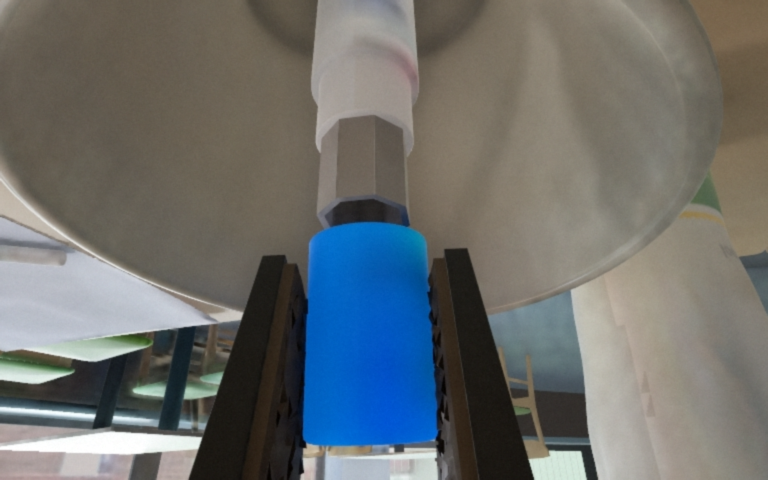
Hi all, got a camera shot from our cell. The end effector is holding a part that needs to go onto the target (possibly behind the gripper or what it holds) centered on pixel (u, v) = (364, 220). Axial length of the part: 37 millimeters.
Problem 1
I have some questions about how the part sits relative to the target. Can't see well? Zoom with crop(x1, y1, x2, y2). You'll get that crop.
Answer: crop(170, 80, 570, 480)
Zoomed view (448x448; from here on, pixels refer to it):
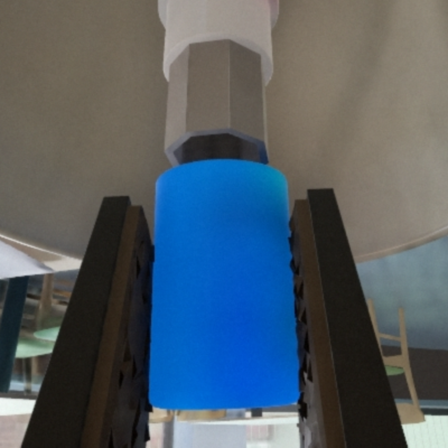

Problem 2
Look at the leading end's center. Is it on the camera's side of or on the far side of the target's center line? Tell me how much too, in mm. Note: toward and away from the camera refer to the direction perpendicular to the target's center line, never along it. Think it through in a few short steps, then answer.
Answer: Leading end at (221,184), target at (217,157)
Gap along the axis ≈ 3.0 mm
Pushed straight on, it lands at (221,170)
Its miss has a component of 13.3 px away from the camera
Scale that way ≈ 2.7 px/mm
Offset = 13.3 / 2.7 = 4.9 mm
So: 4.9 mm to the far side

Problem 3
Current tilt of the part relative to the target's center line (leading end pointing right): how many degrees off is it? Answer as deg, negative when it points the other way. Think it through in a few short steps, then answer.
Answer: Leading end at (221,184)
30 mm back along its center line: (224,356)
If it were straight, that would be at (221,354)
The difference has a component of 3.3 px right
At about 6.26 px/mm, that's 3.3 / 6.26 = 0.5 mm
Its back end leans asin(0.5 / 30) = 1° that way, so its leading end points left
So: -1

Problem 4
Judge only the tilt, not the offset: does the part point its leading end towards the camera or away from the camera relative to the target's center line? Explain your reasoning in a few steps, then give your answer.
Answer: If it were straight, the part would be seen about 63° from end-on
It's seen about 69° from end-on
Its back end leans 69 - 63 = 6° away from the camera, so its leading end points towards the camera
So: Towards

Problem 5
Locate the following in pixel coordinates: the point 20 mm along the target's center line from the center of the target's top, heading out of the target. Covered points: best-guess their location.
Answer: (217,265)
